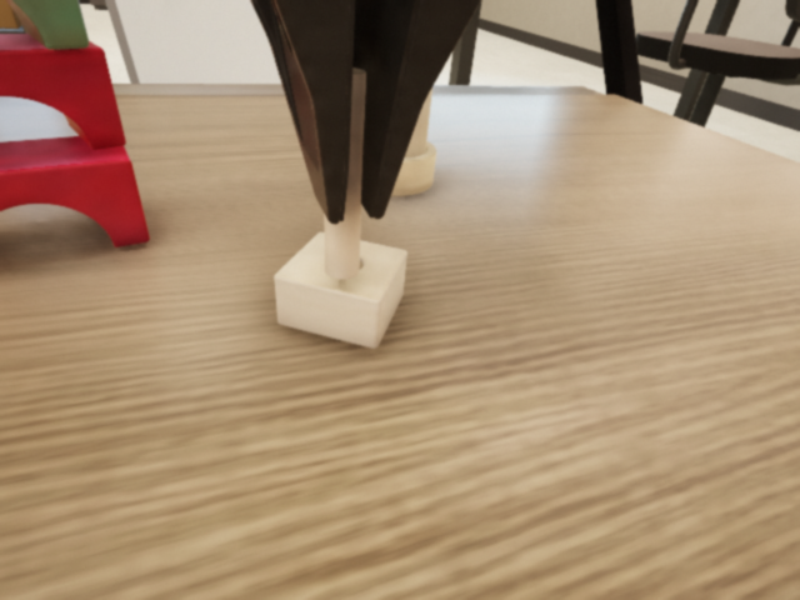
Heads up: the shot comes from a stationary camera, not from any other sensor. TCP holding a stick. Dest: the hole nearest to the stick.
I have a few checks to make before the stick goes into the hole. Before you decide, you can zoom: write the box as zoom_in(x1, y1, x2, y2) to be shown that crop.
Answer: zoom_in(270, 180, 430, 340)
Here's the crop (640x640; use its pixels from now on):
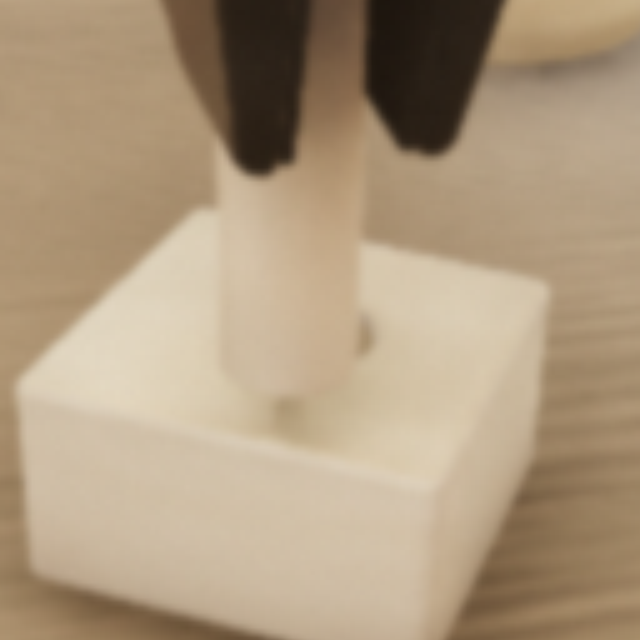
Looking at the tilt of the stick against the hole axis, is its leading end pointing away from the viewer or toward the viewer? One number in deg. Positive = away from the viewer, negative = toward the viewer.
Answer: -3
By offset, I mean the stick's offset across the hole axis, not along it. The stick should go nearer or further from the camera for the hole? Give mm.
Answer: Further, 10.4 mm.
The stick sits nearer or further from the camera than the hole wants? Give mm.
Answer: Nearer, 10.4 mm.
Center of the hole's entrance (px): (308, 328)
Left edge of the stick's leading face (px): (218, 364)
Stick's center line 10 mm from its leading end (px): (289, 228)
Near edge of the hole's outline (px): (308, 364)
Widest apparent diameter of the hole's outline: 133 px
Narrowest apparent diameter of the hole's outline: 68 px
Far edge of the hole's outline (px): (309, 294)
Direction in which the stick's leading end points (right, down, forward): [-0.08, 0.84, 0.53]
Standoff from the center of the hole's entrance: 3.2 mm
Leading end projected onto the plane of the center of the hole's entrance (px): (287, 407)
